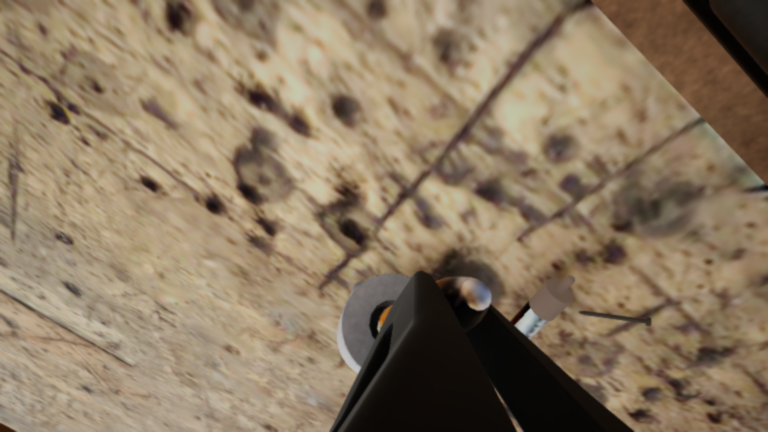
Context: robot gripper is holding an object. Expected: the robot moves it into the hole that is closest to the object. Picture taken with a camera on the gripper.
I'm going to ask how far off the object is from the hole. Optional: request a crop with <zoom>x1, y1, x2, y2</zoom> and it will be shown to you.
<zoom>340, 260, 490, 410</zoom>
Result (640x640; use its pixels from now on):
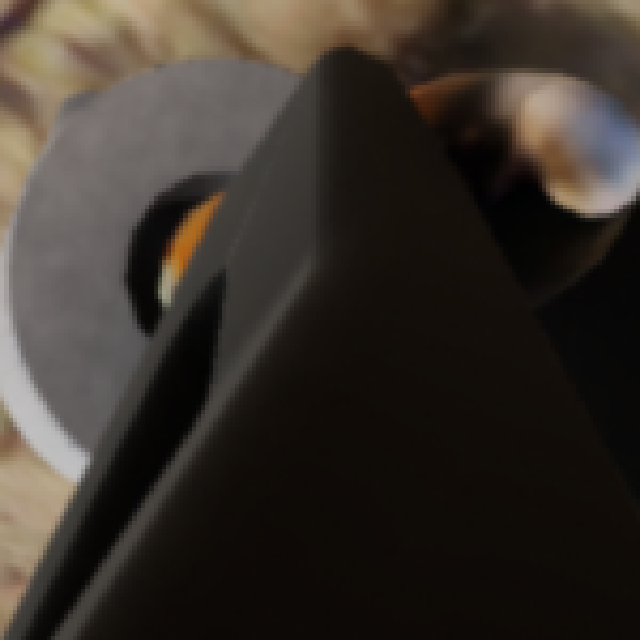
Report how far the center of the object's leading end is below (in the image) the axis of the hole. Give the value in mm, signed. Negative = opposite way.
1.6
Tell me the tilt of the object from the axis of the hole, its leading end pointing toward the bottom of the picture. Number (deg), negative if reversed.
1
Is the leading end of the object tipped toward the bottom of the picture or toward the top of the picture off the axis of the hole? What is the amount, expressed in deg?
Down, 1°
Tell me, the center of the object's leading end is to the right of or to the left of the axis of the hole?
Right
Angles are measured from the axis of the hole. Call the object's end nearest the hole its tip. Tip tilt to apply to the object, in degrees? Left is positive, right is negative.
-9°
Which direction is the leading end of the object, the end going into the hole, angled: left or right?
left
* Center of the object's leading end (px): (249, 288)
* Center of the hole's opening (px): (227, 273)
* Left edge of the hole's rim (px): (124, 271)
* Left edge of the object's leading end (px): (156, 284)
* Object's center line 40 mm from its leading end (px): (517, 187)
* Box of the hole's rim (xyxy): [124, 171, 327, 379]
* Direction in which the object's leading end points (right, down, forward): [-0.30, 0.37, 0.88]
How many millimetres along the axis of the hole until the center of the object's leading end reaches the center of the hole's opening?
Unclear from nearly end-on: roughly 0 to 13 mm. A look from the side would settle it.
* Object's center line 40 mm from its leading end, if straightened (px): (400, 199)
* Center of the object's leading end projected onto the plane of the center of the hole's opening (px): (235, 296)
